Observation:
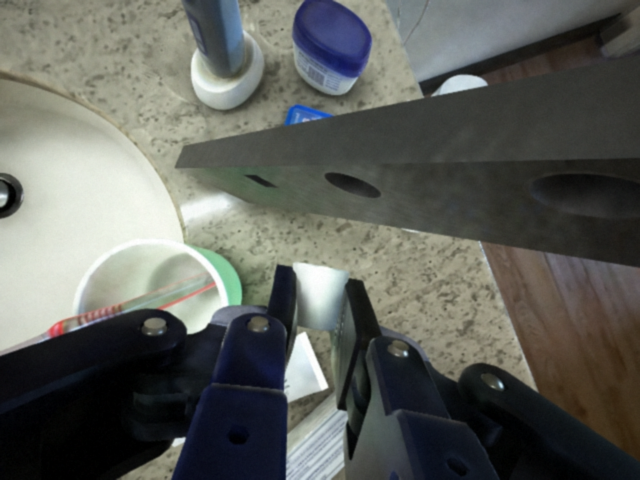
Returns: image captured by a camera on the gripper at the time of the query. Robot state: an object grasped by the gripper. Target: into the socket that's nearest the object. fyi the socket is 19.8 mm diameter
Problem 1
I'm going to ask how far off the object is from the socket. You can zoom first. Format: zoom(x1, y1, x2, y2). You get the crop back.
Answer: zoom(170, 110, 420, 360)
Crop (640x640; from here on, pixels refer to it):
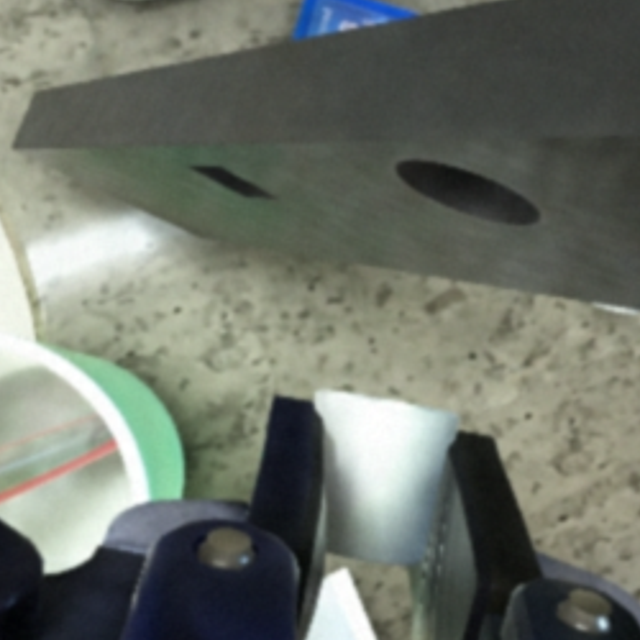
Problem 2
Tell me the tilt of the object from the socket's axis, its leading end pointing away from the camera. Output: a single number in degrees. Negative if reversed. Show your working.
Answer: If it were straight, the object would be seen about 89° from end-on
It's seen about 88° from end-on
Its rear end leans 89 - 88 = 1° towards the camera, so its leading end points away from the camera
Answer: 1
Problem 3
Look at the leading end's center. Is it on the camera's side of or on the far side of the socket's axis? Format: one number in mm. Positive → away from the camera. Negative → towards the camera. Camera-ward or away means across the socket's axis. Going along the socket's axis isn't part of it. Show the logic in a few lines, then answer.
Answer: Leading end at (388, 402), socket at (467, 194)
Gap along the axis ≈ 28.5 mm
Pushed straight in, it lands at (465, 199)
Its miss has a component of 5.3 px away from the camera
Scale that way ≈ 2.04 px/mm
Offset = 5.3 / 2.04 = 2.6 mm
Answer: 2.6
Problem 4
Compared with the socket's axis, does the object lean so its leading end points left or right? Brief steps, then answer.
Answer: Leading end at (388, 402)
10 mm back along its center line: (374, 479)
If it were straight, that would be at (360, 475)
The difference has a component of 14.2 px right
At about 7.84 px/mm, that's 14.2 / 7.84 = 1.8 mm
Its rear end leans asin(1.8 / 10) = 10° that way, so its leading end points left
Answer: left
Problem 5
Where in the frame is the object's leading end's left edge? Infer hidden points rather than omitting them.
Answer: (315, 388)
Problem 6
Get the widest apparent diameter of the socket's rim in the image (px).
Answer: 153 px
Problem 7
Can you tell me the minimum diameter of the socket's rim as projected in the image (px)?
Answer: 41 px
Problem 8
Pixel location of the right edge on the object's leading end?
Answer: (461, 415)
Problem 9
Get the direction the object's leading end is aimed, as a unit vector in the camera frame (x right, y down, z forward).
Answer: [0.18, -0.98, 0.11]
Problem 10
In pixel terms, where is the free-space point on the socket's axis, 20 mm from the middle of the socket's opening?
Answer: (412, 339)
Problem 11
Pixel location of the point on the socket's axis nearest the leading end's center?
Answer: (388, 401)
